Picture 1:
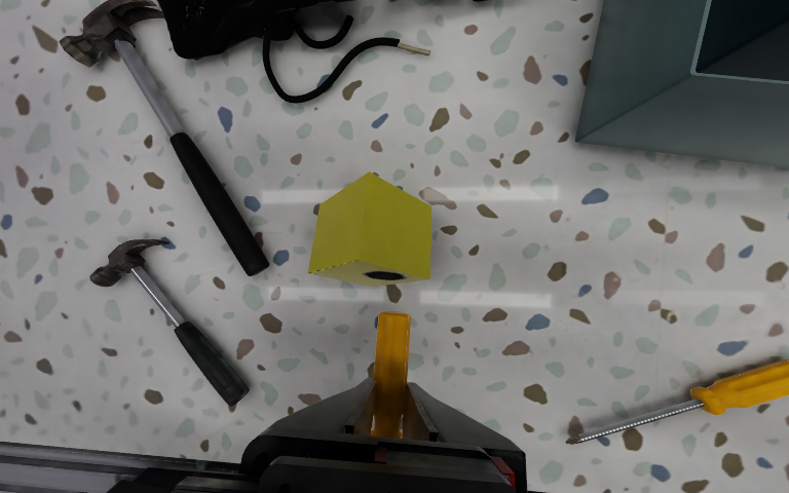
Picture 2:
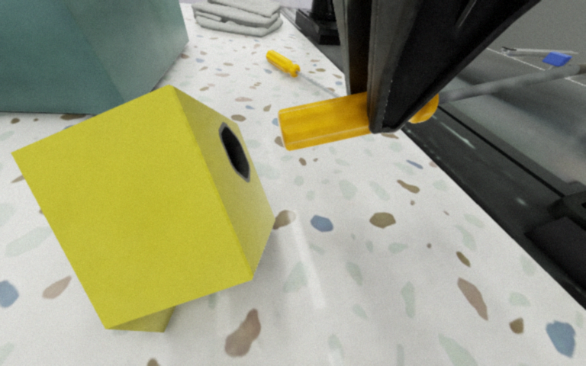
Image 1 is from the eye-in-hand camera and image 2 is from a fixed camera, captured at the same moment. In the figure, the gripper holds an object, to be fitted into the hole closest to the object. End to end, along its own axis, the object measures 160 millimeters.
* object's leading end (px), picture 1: (395, 312)
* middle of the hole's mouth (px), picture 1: (384, 276)
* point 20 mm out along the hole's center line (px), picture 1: (382, 312)
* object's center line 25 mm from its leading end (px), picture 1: (391, 359)
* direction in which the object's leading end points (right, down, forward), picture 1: [0.07, -0.99, 0.14]
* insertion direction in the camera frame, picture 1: [0.06, -0.95, 0.32]
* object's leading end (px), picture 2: (280, 131)
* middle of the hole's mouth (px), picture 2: (236, 152)
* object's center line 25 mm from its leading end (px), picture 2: (336, 120)
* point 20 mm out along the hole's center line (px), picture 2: (283, 134)
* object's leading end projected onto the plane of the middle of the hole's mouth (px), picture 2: (239, 147)
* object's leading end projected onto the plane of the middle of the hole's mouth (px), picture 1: (397, 277)

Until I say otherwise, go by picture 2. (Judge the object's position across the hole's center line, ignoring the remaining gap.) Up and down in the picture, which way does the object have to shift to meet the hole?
Down

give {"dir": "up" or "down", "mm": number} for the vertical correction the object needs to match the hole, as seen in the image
{"dir": "down", "mm": 1.5}

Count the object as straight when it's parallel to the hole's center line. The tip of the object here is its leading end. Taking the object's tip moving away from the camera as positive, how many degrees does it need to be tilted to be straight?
5°

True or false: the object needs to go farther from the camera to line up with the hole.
False

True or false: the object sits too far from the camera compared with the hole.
True

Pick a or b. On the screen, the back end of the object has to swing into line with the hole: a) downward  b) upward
b

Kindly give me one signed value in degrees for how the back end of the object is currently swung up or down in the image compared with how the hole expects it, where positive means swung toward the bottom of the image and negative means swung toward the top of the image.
+9°

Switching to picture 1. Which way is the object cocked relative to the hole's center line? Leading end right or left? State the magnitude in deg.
0°
